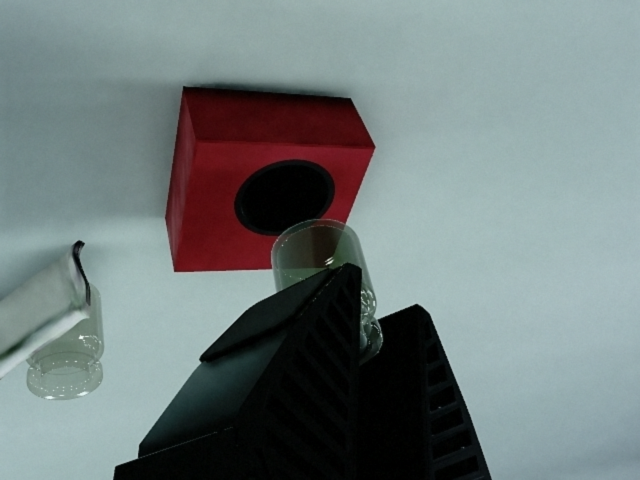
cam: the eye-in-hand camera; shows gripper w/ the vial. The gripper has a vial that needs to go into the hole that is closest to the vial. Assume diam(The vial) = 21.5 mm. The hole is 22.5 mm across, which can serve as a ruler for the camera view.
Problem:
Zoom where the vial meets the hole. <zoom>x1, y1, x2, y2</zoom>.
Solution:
<zoom>220, 100, 410, 290</zoom>
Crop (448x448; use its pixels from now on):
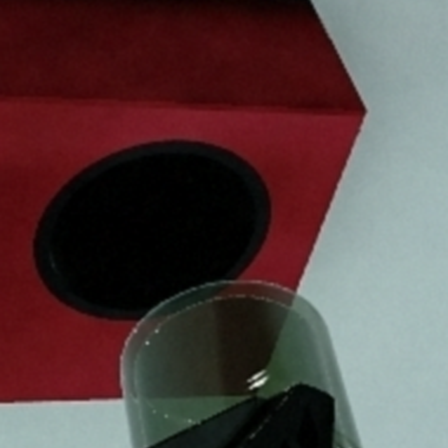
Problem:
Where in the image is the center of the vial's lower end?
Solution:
(225, 354)
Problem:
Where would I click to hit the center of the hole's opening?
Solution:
(154, 235)
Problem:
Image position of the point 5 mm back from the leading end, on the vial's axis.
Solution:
(232, 391)
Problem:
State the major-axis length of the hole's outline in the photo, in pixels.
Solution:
211 px
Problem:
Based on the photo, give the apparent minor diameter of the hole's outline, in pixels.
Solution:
148 px
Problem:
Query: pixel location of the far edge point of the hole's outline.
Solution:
(178, 301)
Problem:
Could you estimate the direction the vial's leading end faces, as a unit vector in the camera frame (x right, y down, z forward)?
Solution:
[-0.16, -0.70, 0.69]
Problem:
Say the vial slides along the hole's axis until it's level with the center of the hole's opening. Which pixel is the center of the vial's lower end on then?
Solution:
(185, 245)
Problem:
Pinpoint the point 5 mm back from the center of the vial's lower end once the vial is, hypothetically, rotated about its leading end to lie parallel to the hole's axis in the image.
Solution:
(238, 391)
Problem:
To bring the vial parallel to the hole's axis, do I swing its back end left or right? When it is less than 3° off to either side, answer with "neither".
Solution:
Right
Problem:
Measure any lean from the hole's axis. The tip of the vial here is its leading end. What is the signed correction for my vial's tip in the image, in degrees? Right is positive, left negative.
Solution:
-5.6°
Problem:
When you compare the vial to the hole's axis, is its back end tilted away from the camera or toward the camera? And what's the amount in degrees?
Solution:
Toward, 3.5°
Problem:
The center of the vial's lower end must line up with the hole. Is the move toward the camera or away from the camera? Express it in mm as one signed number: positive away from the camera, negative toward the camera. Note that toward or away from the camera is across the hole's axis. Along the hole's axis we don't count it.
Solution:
-3.1
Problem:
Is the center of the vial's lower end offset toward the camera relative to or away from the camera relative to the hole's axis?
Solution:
Away
